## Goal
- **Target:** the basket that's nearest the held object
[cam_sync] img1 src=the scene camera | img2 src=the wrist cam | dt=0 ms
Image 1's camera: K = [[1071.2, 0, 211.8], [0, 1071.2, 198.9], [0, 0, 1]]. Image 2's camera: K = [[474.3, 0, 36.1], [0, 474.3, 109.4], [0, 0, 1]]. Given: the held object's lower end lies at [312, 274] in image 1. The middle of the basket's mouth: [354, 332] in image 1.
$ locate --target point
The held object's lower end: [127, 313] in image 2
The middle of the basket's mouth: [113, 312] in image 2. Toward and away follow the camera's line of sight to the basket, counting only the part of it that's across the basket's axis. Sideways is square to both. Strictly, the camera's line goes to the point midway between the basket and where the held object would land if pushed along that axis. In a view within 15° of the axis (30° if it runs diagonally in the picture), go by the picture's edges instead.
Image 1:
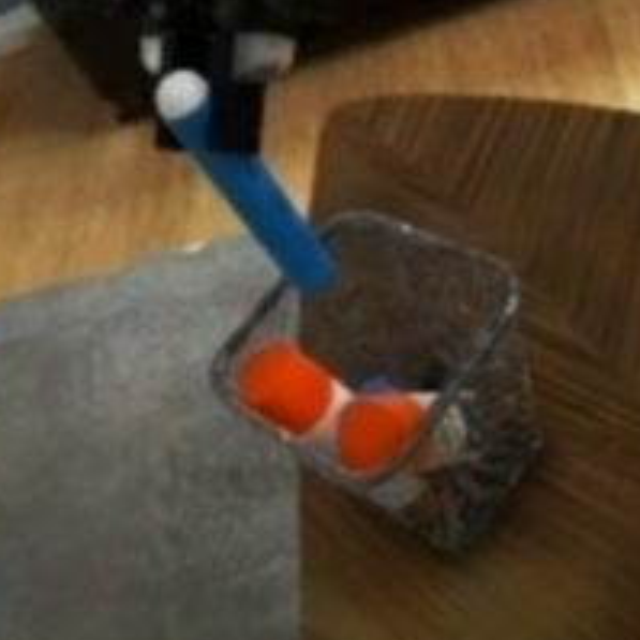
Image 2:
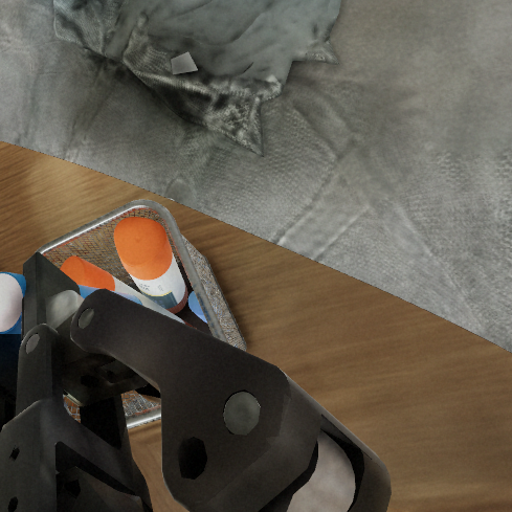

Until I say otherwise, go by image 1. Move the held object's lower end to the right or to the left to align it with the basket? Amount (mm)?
0.0 mm
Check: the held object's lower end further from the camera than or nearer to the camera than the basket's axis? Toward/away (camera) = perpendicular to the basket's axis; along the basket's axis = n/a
Further
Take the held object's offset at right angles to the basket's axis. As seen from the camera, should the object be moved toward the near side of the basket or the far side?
near
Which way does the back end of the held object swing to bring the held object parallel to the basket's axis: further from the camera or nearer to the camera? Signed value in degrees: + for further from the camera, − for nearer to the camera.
-0.4
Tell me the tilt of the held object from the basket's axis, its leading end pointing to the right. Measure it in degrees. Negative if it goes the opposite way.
0.6
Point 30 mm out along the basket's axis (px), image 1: [321, 287]
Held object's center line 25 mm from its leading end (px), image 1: [283, 234]
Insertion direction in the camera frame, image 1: [0.47, 0.62, 0.64]
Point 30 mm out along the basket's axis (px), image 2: [86, 310]
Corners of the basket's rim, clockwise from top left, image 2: [26, 261], [154, 197], [235, 383], [70, 435]
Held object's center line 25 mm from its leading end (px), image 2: [104, 311]
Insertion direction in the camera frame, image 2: [0.56, 0.35, 0.75]
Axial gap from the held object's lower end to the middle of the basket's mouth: 20.4 mm
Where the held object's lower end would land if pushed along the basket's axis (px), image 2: [144, 314]
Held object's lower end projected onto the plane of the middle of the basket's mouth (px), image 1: [334, 304]
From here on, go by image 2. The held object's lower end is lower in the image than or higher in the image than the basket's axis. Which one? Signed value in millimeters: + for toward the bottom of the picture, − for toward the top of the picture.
0.1
